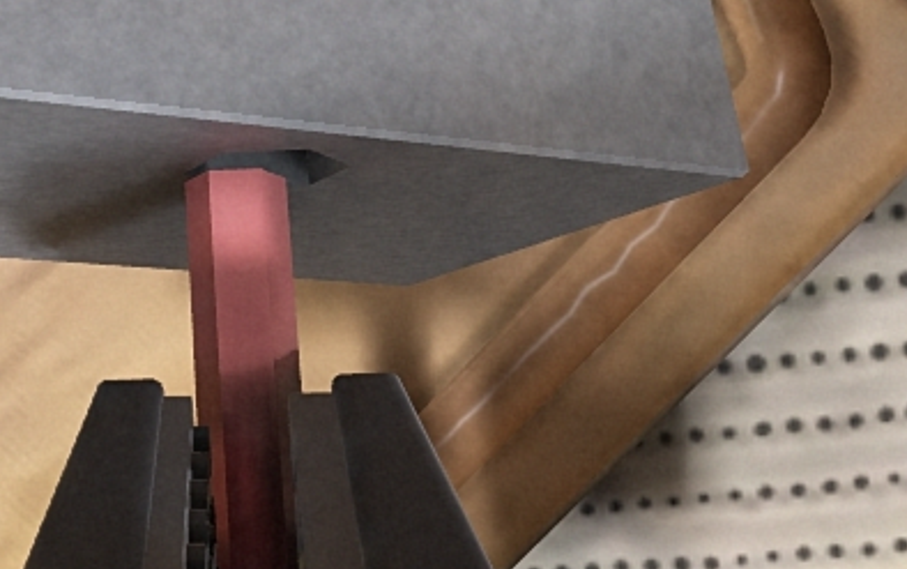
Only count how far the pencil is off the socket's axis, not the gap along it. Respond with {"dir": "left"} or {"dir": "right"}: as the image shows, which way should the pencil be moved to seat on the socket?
{"dir": "right"}
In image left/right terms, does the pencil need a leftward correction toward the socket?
No
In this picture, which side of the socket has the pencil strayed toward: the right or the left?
It has strayed toward the left.
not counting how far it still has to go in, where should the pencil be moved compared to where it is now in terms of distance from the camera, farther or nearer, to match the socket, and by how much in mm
farther, 2.3 mm
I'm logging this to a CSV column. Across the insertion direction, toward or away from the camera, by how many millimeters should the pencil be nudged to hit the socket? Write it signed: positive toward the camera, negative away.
-2.3
